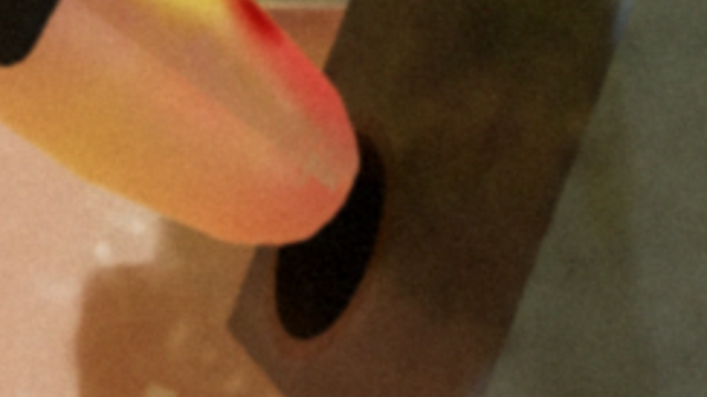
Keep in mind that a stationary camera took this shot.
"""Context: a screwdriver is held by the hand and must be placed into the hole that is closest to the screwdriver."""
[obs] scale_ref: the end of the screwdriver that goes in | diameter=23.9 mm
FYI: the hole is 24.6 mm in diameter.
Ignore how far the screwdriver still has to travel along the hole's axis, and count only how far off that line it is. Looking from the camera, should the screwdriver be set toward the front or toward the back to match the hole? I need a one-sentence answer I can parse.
It should be set toward the back.

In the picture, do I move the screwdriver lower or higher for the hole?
Move it lower in the picture.

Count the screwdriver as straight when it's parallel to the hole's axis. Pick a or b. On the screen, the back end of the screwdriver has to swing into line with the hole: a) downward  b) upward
a

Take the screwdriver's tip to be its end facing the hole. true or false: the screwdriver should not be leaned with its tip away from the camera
false
